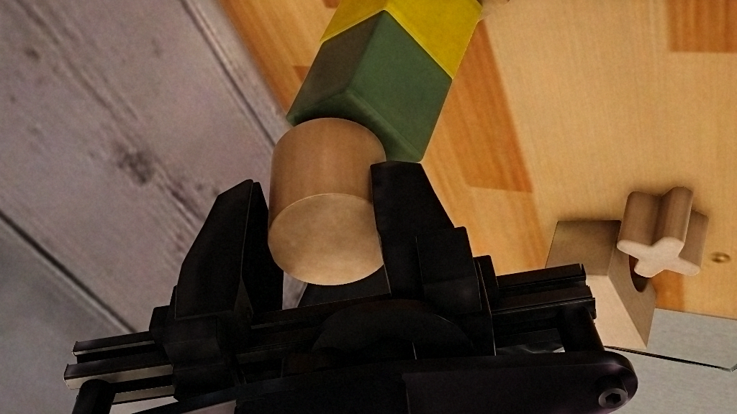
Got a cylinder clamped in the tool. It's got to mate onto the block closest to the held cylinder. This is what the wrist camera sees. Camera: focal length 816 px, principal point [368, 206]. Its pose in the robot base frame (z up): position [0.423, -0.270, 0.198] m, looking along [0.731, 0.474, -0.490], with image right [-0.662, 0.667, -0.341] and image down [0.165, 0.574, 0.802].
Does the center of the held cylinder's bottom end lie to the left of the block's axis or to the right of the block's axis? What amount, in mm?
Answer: 3 mm left
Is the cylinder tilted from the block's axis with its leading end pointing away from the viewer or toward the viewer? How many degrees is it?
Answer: 24 degrees away
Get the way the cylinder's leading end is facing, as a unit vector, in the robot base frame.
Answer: [0.47, -0.07, -0.88]
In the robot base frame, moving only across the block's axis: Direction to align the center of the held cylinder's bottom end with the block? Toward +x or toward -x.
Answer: -x
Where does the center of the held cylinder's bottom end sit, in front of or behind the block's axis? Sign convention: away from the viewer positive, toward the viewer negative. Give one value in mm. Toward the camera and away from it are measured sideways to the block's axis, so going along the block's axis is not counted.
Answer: 1
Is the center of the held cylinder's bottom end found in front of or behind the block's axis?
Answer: Behind
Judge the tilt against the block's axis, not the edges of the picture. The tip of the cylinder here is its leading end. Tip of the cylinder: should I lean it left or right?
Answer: Right.
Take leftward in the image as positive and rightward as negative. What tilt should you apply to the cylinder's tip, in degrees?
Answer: -17°
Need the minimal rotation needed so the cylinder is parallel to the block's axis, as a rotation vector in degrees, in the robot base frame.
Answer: [4, 28, 0]
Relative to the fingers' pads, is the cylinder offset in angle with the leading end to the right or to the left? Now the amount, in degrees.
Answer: 0 degrees
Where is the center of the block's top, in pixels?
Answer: [351, 141]
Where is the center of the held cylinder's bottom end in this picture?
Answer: [328, 163]
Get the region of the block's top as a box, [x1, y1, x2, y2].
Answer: [280, 91, 424, 183]
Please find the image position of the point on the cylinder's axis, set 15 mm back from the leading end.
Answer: [330, 203]
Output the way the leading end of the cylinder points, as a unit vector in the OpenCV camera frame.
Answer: [-0.06, -0.66, 0.75]
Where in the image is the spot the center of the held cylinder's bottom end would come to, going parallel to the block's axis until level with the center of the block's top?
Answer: [340, 139]
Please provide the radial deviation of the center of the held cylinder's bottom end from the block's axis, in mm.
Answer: 3
